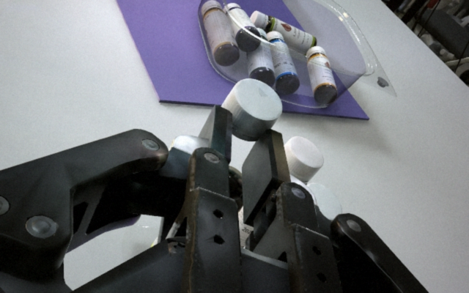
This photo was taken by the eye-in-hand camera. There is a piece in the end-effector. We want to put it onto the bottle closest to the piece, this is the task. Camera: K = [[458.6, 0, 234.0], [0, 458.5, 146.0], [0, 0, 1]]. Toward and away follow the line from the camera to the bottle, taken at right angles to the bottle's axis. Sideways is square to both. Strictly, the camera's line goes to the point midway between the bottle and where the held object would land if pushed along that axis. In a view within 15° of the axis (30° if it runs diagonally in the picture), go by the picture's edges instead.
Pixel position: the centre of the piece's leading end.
[243, 120]
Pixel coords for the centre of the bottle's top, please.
[231, 179]
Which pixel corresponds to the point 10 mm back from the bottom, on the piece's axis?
[254, 104]
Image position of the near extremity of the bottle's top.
[224, 189]
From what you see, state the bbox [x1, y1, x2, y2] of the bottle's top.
[214, 164, 247, 194]
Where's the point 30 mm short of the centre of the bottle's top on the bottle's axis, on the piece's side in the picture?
[266, 133]
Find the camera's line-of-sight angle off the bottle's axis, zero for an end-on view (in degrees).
50
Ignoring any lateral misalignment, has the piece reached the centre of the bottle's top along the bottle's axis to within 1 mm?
no
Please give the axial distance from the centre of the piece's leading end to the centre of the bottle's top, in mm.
27.1
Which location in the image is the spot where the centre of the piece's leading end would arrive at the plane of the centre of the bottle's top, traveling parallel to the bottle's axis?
[213, 162]
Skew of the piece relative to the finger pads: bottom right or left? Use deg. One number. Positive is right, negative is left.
-1
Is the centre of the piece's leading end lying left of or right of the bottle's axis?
left
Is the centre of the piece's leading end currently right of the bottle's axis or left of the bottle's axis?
left
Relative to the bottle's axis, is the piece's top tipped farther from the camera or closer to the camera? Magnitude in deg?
9 degrees closer
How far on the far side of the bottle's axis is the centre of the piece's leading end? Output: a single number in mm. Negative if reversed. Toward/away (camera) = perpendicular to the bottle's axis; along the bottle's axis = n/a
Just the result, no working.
2.3
